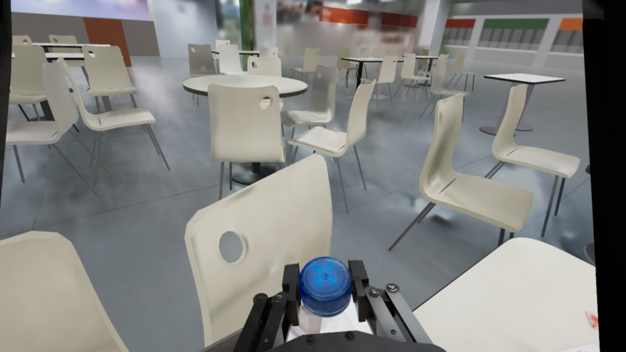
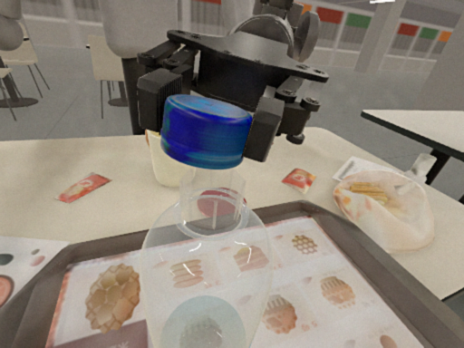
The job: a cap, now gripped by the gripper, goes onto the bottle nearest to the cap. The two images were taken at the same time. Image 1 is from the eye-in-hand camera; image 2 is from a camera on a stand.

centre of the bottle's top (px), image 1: x=315, y=300
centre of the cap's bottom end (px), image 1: x=325, y=293
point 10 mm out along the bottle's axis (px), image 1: x=316, y=289
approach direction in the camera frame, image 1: [-0.05, 0.88, 0.46]
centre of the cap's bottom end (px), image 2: x=203, y=150
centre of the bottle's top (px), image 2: x=213, y=180
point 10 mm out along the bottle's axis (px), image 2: x=215, y=158
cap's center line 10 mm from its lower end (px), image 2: x=207, y=125
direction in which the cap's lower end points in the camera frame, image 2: [-0.23, 0.86, 0.45]
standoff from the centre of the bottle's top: 10.6 mm
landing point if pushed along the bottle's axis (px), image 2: x=202, y=173
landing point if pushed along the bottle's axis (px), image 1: x=324, y=304
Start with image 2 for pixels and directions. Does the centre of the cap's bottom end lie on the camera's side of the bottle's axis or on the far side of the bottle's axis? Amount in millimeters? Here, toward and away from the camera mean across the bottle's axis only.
4.7 mm to the far side
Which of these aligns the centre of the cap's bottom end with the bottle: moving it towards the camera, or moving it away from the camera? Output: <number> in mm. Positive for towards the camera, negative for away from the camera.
4.7
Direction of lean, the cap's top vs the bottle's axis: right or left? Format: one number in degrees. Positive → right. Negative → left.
8
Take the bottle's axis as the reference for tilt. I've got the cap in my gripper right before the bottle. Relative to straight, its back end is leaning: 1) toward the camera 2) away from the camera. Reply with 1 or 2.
2
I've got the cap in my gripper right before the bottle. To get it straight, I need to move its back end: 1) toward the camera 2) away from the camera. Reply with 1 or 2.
1
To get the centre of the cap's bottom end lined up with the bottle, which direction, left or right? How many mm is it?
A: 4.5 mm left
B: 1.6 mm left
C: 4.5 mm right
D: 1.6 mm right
C
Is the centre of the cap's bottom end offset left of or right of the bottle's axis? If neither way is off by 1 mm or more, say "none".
left
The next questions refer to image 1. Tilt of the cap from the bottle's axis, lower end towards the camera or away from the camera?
away
